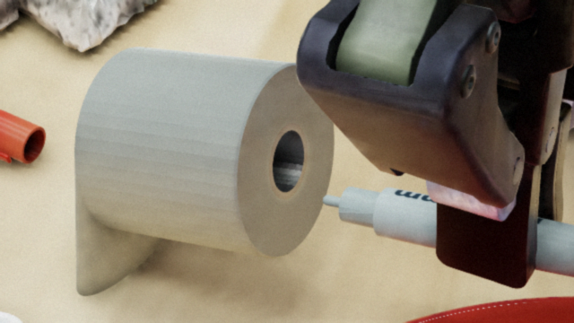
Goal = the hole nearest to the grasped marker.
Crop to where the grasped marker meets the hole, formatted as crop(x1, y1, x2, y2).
crop(160, 30, 450, 320)
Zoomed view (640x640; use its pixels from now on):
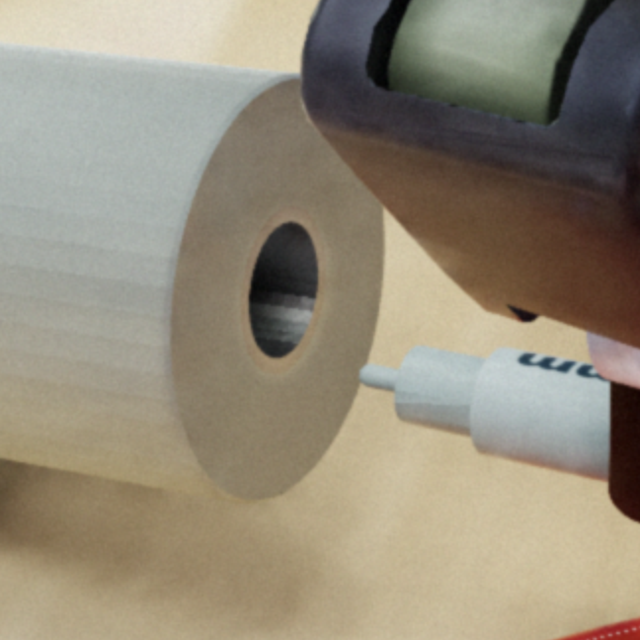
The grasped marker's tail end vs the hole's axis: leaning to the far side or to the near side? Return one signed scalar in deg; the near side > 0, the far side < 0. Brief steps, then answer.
If it were straight, the grasped marker would be seen about 63° from end-on
It's seen about 63° from end-on
Its tail end leans 63 - 63 = 0°
Final answer: 0
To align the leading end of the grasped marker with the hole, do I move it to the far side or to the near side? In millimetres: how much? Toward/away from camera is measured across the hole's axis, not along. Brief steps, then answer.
Leading end at (360, 373), hole at (284, 290)
Gap along the axis ≈ 13.2 mm
Pushed straight in, it lands at (257, 357)
Its miss has a component of 15.8 px to the near side
Scale that way ≈ 4.3 px/mm
Offset = 15.8 / 4.3 = 3.7 mm
Final answer: Far side, 3.7 mm
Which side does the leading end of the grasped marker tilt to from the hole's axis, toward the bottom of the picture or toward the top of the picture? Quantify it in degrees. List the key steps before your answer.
Leading end at (360, 373)
20 mm back along its center line: (522, 407)
If it were straight, that would be at (523, 399)
The difference has a component of 7.7 px toward the bottom of the picture
At about 9.3 px/mm, that's 7.7 / 9.3 = 0.8 mm
Its tail end leans asin(0.8 / 20) = 2° that way, so its leading end points toward the top of the picture
Final answer: Up, 2 deg
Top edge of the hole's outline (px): (294, 221)
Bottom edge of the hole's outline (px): (273, 358)
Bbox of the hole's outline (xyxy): [248, 222, 317, 358]
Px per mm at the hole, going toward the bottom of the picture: 8.8
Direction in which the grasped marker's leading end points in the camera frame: [-0.86, -0.17, 0.48]
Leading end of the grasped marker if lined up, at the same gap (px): (386, 305)
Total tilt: 2 deg
